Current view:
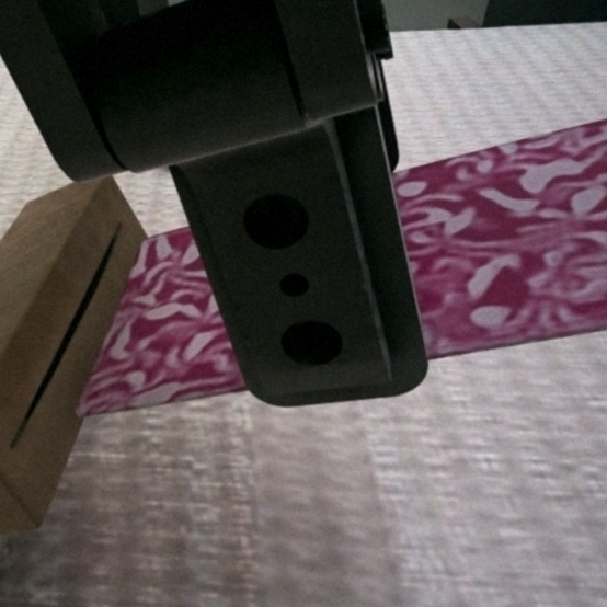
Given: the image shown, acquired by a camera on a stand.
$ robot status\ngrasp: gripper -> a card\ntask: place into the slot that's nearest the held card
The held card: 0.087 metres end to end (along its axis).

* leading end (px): [112, 317]
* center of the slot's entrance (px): [78, 318]
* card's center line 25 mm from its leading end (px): [240, 289]
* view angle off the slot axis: 59°
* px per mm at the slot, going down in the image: 5.2
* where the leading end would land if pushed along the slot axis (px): [84, 326]
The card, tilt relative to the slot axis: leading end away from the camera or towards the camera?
towards
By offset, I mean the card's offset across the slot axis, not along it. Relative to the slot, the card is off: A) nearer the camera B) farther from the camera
B
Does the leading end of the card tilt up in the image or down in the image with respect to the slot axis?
up
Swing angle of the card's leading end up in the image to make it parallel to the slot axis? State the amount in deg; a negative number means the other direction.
-4
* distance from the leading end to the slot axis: 2.4 mm
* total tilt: 6°
